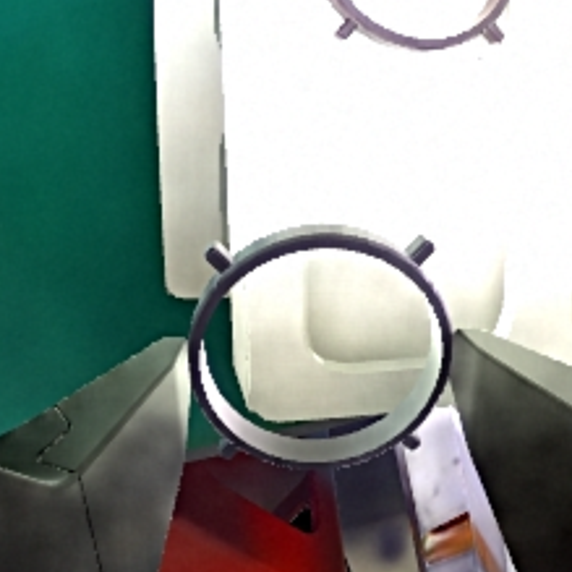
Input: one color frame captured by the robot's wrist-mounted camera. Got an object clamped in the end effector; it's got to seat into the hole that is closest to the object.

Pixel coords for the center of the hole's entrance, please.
(417, 255)
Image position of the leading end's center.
(319, 345)
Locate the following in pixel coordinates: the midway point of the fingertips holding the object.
(313, 364)
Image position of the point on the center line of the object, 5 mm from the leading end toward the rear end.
(321, 358)
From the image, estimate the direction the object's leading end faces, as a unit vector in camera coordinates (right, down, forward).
[0.00, -0.28, 0.96]
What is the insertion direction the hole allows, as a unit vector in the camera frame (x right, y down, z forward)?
[-0.11, -0.17, 0.98]
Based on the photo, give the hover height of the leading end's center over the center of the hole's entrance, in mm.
22.0 mm
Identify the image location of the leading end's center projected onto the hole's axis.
(455, 280)
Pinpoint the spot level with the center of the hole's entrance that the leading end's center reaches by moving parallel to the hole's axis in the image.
(299, 309)
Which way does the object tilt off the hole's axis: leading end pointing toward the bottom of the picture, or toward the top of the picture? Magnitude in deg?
Up, 7°
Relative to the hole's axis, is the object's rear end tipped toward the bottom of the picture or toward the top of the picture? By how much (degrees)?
Down, 7°
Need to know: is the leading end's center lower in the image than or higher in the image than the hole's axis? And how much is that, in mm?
Lower, 11.1 mm
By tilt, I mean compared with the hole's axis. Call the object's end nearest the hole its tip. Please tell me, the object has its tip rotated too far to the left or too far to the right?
Too far to the right.
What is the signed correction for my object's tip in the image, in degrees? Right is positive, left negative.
-6°
